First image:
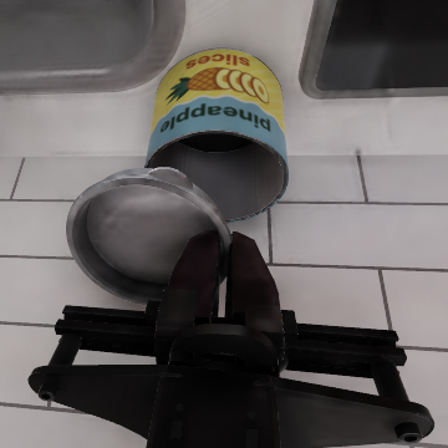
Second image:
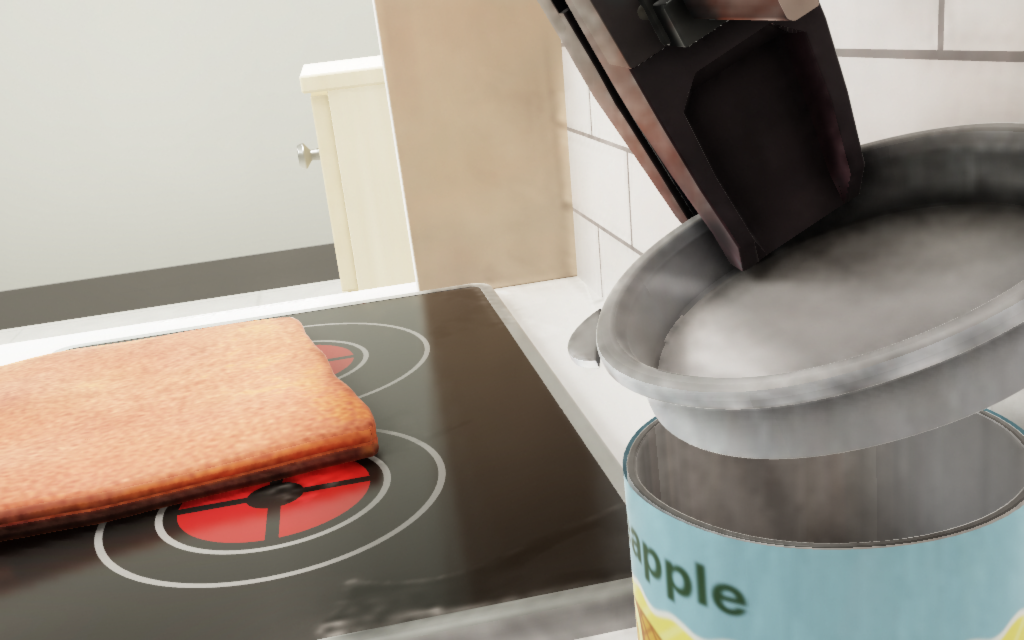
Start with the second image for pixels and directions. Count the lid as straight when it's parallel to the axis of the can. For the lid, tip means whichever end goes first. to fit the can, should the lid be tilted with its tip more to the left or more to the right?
left

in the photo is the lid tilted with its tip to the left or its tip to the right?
right

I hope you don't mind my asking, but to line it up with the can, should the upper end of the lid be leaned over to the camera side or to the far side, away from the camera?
Far side

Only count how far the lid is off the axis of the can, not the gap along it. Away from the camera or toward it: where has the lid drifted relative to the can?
Toward it

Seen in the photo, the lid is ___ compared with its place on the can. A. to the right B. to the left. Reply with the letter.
A

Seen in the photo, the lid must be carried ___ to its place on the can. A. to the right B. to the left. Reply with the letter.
B
